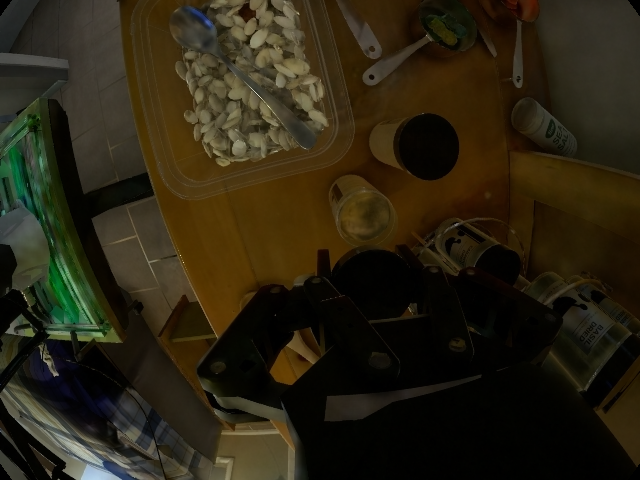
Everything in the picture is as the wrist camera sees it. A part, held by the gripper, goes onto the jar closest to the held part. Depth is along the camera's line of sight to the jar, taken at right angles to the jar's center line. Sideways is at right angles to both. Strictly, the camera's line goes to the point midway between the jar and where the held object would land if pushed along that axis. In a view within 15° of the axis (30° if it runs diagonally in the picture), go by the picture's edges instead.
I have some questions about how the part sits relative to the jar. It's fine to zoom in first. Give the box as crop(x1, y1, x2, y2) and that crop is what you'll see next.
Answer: crop(230, 150, 450, 370)
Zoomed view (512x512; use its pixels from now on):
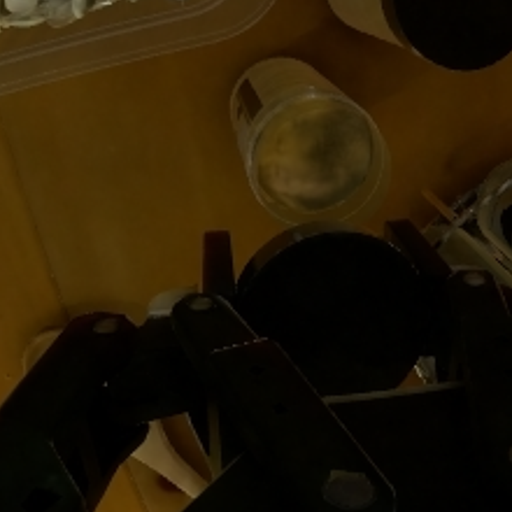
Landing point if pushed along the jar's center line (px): (294, 241)

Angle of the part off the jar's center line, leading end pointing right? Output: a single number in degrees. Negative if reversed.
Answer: -5

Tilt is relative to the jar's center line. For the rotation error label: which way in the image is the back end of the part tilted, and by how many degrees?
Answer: Right, 5°
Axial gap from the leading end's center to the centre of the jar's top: 40 mm
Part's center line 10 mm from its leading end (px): (333, 327)
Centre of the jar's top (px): (326, 176)

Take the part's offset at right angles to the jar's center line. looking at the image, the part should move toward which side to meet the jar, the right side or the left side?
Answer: the right side

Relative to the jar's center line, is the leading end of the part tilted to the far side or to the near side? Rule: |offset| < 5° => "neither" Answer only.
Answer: Far side

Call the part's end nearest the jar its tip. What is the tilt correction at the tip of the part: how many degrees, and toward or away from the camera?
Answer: 10° toward the camera

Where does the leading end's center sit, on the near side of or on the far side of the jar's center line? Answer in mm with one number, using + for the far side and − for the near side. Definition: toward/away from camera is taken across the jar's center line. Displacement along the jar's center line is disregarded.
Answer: 13

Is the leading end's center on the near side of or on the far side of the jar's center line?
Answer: Far side
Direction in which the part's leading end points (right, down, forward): [-0.05, -0.19, 0.98]
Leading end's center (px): (323, 311)
